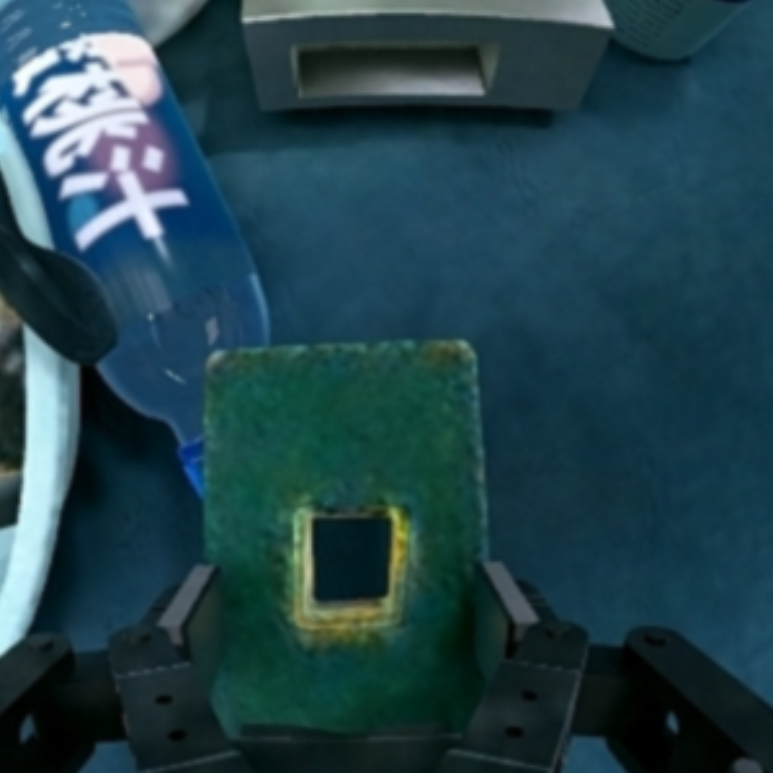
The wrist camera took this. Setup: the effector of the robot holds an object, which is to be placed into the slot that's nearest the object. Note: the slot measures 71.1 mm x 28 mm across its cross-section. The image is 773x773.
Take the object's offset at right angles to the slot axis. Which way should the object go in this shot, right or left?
It should go right.
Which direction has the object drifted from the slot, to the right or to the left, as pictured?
It has drifted to the left.
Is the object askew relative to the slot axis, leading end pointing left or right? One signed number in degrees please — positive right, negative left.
1.1
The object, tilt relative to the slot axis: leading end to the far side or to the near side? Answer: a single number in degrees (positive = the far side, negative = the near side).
-4.7
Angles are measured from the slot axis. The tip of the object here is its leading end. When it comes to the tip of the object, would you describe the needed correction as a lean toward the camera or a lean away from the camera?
Away
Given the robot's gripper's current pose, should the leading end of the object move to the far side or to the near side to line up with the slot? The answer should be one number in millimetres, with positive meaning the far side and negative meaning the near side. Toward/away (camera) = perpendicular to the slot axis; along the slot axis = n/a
1.6
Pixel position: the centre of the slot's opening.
[395, 68]
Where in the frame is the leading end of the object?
[341, 353]
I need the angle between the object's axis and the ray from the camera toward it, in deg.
75.9 degrees
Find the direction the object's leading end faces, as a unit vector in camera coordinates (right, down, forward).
[-0.03, -1.00, 0.08]
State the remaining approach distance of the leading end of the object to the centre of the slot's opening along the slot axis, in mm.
107.4 mm
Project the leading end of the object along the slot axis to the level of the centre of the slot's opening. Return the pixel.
[330, 69]
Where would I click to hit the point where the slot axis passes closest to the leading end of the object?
[424, 350]
